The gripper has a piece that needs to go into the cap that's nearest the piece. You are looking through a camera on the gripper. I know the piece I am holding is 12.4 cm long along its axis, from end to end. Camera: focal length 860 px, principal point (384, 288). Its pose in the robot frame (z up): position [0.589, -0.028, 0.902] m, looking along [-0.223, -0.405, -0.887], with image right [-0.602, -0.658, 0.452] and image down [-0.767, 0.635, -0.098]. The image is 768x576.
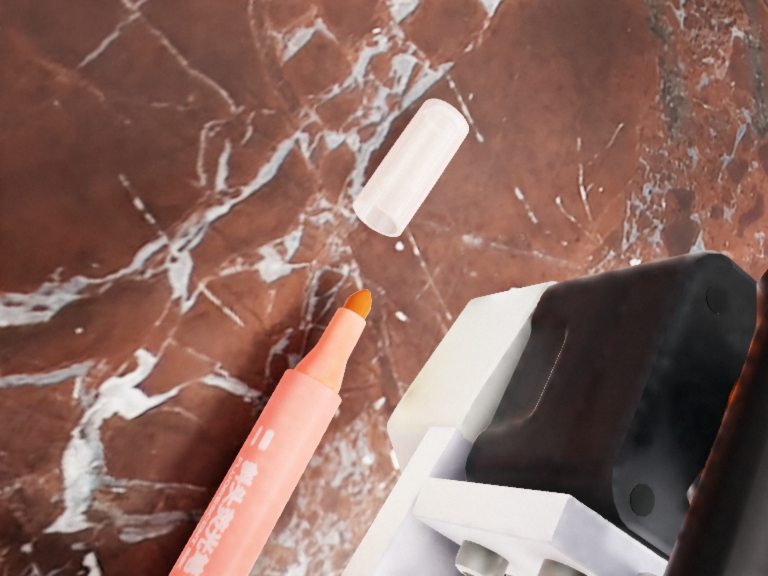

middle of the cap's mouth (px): (376, 219)
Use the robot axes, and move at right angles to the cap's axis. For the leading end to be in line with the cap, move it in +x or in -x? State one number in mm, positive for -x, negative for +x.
-6.5
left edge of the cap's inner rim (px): (358, 206)
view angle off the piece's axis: 71.8 degrees
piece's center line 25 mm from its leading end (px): (316, 380)
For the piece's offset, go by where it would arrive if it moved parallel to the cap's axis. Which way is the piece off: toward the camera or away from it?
Toward the camera, 2.5 mm.
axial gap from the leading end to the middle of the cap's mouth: 18.8 mm
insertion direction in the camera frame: [0.51, -0.79, 0.35]
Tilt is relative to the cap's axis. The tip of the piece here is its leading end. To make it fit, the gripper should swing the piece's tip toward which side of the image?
Right
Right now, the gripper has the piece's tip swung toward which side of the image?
Left
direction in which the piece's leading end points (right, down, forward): [0.45, -0.83, 0.33]
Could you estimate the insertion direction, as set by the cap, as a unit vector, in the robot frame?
[0.22, -0.98, 0.00]
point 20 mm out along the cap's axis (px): (334, 280)
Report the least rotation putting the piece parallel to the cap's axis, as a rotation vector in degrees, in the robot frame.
[0, 0, -4]
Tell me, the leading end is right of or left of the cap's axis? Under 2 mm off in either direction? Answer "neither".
right
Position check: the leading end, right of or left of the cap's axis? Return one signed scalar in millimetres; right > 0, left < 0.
7.7
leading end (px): (365, 291)
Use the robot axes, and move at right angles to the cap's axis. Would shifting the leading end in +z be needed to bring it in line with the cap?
no
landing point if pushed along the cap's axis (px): (404, 232)
